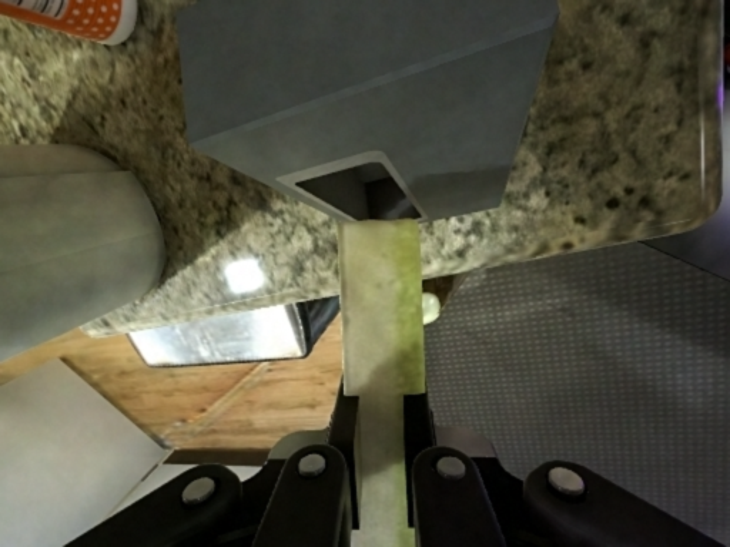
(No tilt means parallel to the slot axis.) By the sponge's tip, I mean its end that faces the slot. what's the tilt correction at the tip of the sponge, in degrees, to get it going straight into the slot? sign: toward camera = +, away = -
-5.3°
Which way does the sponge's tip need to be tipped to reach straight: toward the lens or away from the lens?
Away from the lens, by 5.3°.
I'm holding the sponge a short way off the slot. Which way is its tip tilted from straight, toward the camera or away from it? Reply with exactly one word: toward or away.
toward
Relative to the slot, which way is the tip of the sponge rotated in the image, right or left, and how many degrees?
Right, 5.5 degrees
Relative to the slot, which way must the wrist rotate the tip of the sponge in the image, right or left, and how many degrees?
Left, 5.5 degrees
